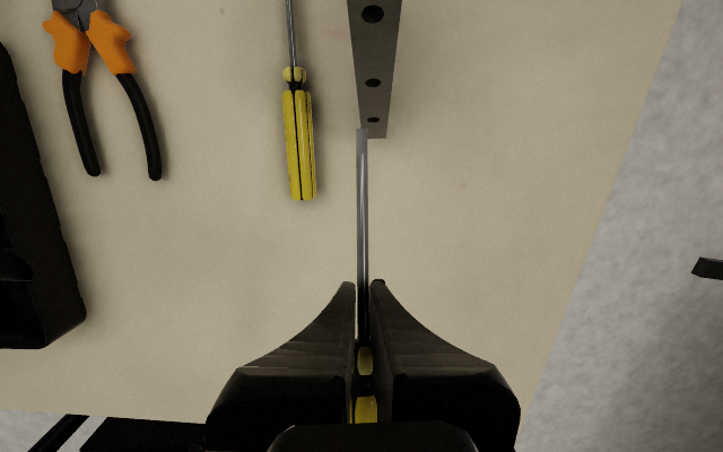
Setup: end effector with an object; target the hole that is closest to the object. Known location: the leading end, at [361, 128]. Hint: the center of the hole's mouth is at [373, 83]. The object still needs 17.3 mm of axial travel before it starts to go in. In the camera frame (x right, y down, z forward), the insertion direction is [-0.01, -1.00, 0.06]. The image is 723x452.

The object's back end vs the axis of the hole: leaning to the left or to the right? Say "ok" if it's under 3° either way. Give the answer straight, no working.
ok
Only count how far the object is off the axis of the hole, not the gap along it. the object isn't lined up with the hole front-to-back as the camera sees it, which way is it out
back, away from the camera
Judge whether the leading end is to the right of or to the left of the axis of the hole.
left
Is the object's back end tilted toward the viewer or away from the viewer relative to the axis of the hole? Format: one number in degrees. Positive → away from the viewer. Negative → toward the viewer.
1.3
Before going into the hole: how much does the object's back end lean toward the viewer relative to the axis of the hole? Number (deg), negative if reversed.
-1.3
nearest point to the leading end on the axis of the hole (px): [373, 123]
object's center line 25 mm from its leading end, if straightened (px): [362, 186]
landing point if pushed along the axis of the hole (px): [361, 89]
